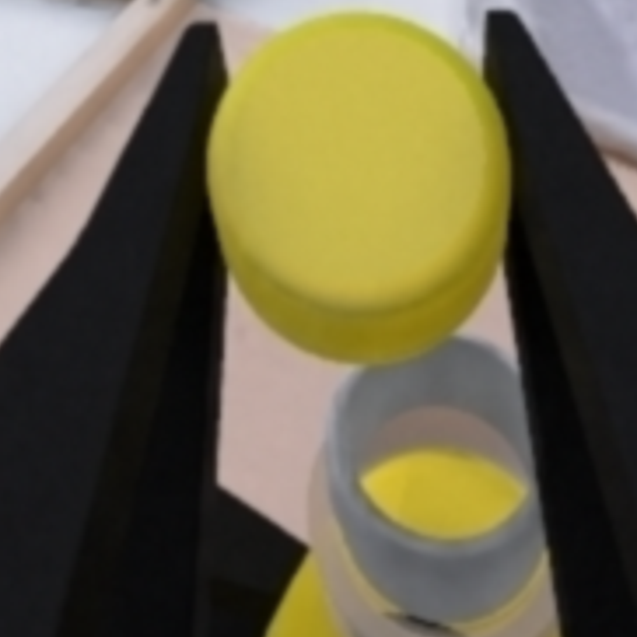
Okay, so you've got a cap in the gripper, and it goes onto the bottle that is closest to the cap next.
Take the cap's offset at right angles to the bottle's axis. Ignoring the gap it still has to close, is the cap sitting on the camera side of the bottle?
No

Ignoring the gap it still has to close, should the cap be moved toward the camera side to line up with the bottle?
Yes

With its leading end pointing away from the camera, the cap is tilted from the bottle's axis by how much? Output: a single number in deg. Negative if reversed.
21

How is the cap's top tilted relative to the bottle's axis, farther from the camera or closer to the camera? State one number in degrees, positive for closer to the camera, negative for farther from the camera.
21

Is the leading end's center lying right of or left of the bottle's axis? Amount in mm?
left, 7.6 mm
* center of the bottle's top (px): [440, 430]
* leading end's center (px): [361, 204]
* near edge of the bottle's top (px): [449, 558]
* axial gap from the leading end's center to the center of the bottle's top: 27.4 mm
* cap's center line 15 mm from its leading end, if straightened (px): [355, 106]
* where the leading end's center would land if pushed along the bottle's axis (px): [372, 357]
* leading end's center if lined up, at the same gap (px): [437, 275]
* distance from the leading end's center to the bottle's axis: 11.4 mm
